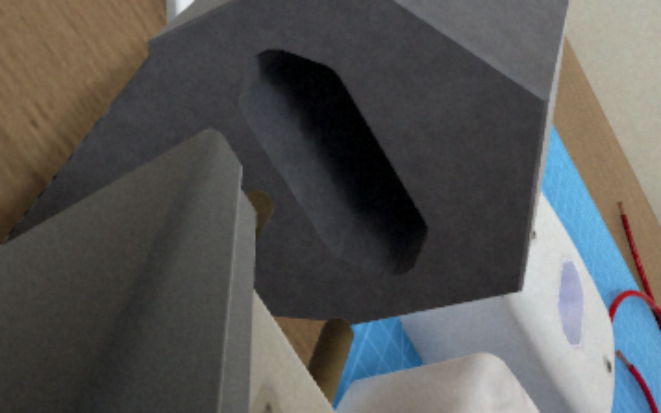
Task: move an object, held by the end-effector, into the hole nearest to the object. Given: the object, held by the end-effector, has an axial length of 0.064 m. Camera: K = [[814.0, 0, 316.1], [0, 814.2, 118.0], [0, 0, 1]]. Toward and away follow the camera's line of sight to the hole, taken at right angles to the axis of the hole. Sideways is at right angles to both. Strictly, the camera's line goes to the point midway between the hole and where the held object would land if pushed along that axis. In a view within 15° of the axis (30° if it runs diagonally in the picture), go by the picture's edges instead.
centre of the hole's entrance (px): (333, 169)
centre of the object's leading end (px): (302, 263)
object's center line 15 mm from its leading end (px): (264, 346)
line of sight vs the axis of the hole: 39°
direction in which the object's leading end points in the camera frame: [0.25, -0.42, 0.87]
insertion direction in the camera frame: [0.33, -0.50, 0.80]
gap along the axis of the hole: 18 mm
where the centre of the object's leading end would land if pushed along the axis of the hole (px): (347, 176)
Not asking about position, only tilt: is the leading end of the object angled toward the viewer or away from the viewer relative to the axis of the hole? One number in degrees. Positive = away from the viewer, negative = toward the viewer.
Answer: +8
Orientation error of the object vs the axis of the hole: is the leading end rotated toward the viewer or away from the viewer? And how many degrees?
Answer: away, 8°
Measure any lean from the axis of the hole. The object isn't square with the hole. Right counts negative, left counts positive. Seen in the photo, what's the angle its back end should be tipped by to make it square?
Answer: 2°
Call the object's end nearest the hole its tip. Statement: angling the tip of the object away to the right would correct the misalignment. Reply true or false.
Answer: true
